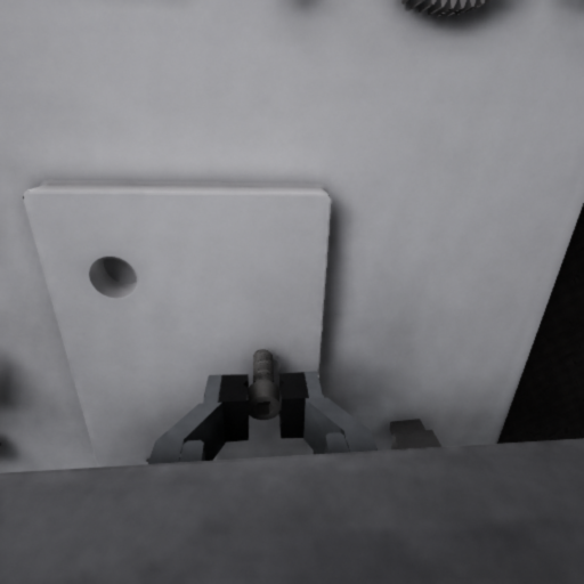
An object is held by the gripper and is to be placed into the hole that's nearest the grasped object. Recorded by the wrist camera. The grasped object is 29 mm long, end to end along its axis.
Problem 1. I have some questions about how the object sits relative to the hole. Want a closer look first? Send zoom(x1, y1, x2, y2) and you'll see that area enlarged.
zoom(190, 310, 310, 430)
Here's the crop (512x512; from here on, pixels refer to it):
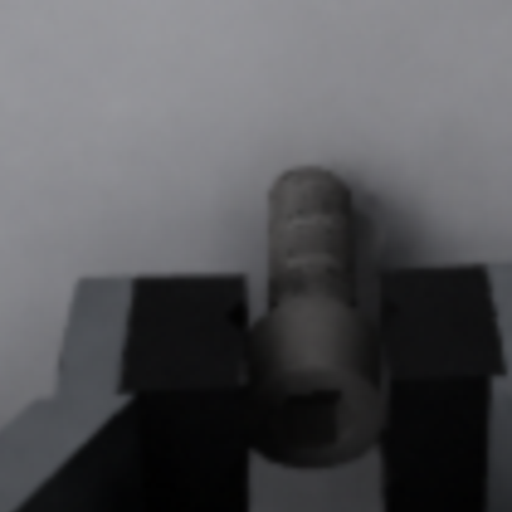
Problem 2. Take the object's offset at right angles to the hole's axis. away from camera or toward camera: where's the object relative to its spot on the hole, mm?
toward camera, 7.7 mm
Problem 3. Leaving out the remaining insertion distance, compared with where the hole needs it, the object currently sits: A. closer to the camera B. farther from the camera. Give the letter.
A
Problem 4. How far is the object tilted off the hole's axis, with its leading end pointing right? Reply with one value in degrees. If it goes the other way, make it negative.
1
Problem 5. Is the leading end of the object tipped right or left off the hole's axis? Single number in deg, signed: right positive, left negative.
1
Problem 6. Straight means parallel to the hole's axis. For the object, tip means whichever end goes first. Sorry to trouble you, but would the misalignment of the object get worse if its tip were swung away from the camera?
No
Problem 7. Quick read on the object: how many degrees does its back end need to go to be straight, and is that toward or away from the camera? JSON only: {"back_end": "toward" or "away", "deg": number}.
{"back_end": "toward", "deg": 6}
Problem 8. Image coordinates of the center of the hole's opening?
[338, 246]
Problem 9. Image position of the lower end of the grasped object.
[310, 195]
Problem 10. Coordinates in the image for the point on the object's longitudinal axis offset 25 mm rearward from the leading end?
[313, 389]
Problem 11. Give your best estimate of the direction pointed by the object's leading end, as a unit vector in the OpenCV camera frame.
[-0.08, -0.52, 0.85]
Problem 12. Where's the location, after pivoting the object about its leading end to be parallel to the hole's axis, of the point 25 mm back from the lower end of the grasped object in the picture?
[315, 366]
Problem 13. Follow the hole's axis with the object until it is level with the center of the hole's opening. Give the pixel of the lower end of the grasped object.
[310, 185]
